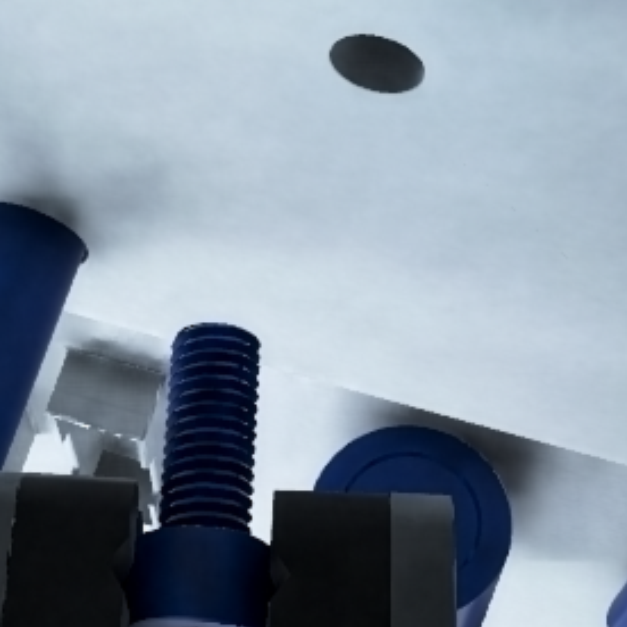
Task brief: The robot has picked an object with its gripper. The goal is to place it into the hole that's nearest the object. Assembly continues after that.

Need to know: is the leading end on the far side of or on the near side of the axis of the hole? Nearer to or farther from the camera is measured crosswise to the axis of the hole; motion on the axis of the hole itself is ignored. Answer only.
Far side
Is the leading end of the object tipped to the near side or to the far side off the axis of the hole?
Far side
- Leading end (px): (216,340)
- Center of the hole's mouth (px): (376,65)
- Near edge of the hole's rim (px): (386,39)
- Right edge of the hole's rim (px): (422,79)
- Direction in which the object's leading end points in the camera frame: [0.09, -0.88, 0.46]
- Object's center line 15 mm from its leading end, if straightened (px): (166,490)
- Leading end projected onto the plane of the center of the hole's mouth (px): (305,75)
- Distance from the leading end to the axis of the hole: 8.2 mm
